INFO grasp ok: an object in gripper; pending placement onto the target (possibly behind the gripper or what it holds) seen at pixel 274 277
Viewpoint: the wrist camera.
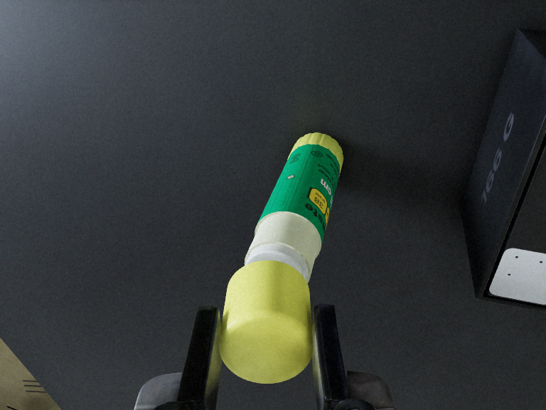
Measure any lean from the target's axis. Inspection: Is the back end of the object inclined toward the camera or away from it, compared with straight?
The back end is inclined 8° toward the camera.
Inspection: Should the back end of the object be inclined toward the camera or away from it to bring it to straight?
The back end should be inclined 8° away from the camera.
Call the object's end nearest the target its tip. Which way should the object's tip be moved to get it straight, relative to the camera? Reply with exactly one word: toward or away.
toward
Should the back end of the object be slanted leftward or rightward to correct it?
It should be slanted leftward.
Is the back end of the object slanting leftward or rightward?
It slants rightward.
